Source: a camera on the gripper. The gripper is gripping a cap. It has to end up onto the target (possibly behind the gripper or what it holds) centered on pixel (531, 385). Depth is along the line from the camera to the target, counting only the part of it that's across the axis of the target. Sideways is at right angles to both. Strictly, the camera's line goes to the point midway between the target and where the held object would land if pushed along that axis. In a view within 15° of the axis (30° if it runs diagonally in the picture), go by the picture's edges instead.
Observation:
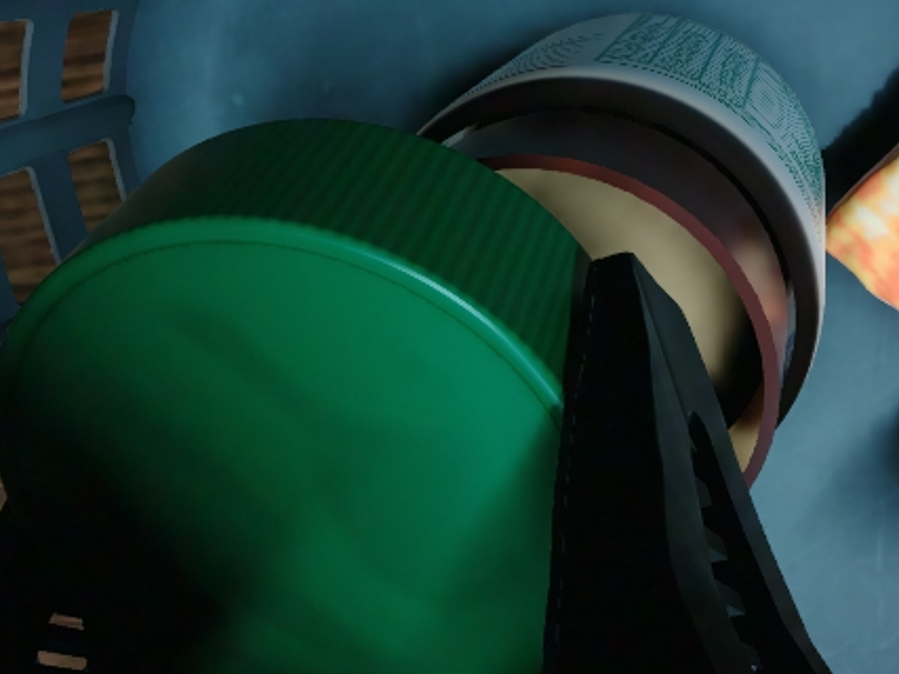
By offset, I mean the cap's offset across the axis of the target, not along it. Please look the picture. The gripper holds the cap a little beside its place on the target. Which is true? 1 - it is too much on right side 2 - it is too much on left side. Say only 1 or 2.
2
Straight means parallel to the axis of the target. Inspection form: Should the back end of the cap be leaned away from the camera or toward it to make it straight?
The back end should be leaned 3° toward the camera.
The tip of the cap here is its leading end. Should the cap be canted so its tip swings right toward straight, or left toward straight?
Right
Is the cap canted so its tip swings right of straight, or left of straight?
Left
